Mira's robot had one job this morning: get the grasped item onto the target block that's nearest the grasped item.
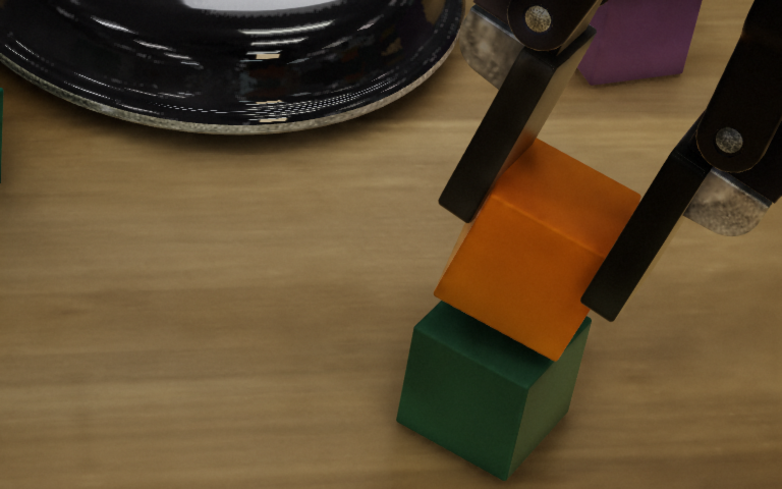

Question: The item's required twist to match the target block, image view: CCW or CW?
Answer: CW
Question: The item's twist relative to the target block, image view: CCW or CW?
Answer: CCW
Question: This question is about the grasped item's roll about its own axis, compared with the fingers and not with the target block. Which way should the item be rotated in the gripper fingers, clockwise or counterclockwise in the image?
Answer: Clockwise
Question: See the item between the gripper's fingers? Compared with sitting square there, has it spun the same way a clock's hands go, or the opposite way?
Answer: It has spun the opposite way to a clock's hands, by 11°.
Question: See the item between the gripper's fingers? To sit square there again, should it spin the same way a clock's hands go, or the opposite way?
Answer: It should spin the same way as a clock's hands, by 11°.
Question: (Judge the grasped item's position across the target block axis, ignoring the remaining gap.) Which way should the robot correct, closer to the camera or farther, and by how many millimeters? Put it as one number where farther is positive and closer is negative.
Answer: -2.2 mm
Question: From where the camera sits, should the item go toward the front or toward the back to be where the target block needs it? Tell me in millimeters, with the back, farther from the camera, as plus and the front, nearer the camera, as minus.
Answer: -2.2 mm
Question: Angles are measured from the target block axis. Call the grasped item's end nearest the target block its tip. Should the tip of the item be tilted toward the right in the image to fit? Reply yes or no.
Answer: yes
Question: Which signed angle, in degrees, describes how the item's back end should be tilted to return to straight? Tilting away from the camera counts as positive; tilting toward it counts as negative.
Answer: -6°
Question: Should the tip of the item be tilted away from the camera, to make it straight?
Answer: Yes
